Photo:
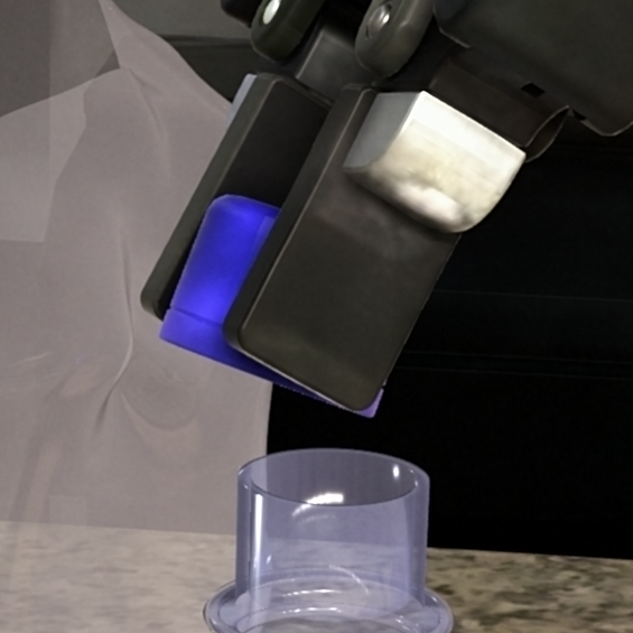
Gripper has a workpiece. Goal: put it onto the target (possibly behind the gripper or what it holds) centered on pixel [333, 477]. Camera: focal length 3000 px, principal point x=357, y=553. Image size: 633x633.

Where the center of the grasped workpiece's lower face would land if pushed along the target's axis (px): x=263, y=442
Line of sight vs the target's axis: 71 degrees
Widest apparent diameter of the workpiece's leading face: 229 px
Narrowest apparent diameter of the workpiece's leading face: 4 px
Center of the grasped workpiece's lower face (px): x=265, y=378
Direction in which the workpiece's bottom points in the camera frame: [-0.35, 0.94, 0.06]
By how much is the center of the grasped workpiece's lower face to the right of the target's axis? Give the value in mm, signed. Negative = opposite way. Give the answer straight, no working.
-9
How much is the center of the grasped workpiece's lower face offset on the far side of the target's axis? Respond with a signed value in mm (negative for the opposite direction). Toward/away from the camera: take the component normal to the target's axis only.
14
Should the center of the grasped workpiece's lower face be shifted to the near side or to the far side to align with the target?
Near side
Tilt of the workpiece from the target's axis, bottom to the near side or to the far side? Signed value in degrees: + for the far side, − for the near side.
-16
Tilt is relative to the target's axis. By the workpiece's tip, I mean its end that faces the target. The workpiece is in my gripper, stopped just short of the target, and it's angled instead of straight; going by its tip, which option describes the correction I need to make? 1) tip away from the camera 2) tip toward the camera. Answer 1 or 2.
1
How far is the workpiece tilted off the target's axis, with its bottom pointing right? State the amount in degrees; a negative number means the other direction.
-19
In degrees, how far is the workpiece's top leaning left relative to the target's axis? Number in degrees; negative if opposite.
-19
